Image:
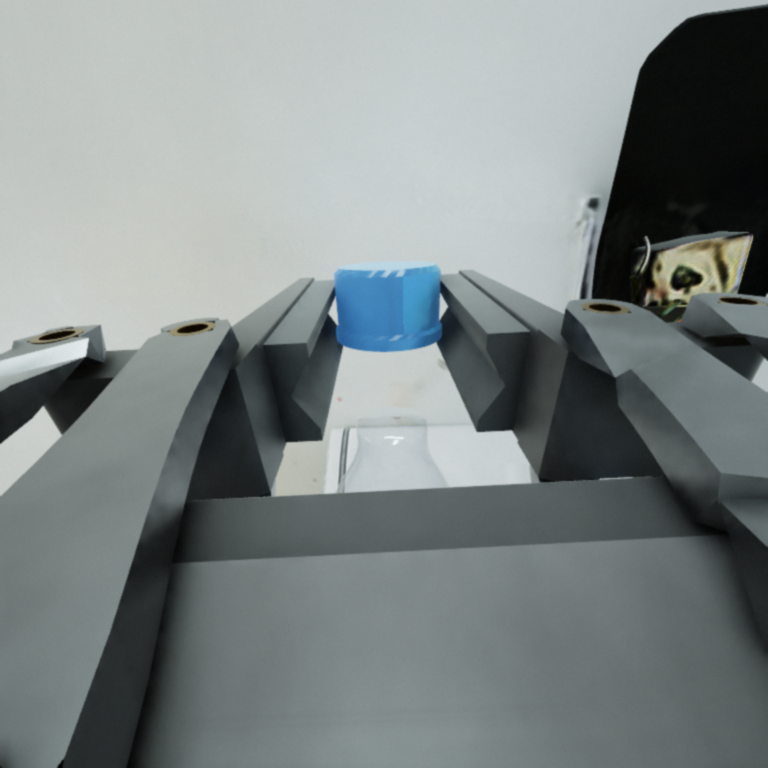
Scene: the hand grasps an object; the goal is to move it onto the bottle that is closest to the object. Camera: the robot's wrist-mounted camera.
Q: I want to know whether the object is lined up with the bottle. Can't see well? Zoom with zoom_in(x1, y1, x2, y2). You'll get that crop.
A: zoom_in(200, 240, 530, 570)
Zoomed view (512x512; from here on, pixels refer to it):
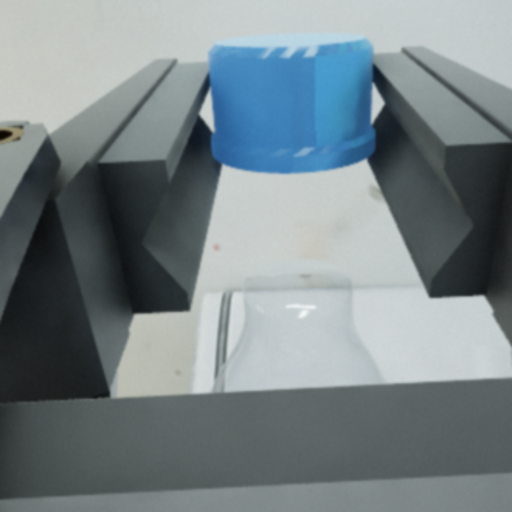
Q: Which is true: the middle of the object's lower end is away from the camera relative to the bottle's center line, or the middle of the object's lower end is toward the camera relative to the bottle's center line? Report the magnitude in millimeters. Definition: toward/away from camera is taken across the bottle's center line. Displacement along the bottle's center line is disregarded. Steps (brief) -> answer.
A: Leading end at (293, 147), bottle at (297, 284)
Gap along the axis ≈ 33.9 mm
Pushed straight on, it lands at (297, 290)
Its miss has a component of 5.5 px toward the camera
Scale that way ≈ 2.29 px/mm
Offset = 5.5 / 2.29 = 2.4 mm
Final answer: toward, 2.4 mm
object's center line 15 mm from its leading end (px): (290, 71)
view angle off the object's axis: 74°
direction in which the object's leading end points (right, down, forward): [0.04, 0.91, 0.41]
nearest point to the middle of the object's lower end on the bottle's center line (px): (293, 144)
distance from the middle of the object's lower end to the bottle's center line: 2.4 mm
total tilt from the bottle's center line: 0°
